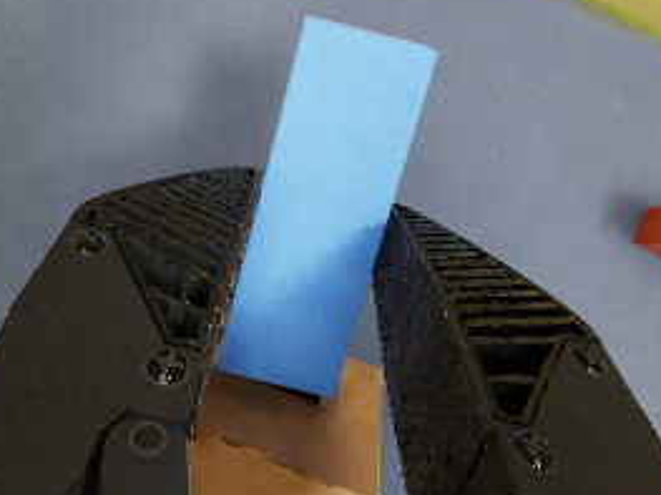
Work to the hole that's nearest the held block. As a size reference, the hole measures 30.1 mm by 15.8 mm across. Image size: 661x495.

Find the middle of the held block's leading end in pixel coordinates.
(275, 366)
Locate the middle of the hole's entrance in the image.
(273, 365)
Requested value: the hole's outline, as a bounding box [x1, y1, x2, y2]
[210, 327, 331, 408]
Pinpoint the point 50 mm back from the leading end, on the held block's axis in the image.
(328, 175)
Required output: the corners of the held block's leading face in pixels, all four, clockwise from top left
(223, 335), (331, 362), (333, 400), (214, 370)
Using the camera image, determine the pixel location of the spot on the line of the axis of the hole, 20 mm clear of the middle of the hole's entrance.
(297, 297)
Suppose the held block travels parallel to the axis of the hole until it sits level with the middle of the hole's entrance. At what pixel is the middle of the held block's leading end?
(269, 384)
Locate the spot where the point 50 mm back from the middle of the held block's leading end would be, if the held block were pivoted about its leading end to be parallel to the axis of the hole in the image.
(341, 179)
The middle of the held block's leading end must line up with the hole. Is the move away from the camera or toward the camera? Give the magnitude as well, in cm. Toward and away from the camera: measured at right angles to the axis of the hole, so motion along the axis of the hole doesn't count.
away, 0.74 cm
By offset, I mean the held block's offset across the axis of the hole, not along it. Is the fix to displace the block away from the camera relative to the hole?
Yes
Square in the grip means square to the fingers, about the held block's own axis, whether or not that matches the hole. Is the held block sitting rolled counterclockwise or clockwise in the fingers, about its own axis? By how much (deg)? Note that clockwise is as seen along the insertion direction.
clockwise, 2°
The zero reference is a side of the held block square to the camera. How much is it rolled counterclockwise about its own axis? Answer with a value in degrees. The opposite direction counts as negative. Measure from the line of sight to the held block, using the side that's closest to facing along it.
6
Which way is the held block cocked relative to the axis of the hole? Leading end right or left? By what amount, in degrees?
right, 3°
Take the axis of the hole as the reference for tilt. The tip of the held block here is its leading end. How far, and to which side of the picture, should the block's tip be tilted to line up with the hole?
3° to the left
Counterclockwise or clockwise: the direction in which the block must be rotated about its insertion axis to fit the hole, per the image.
clockwise
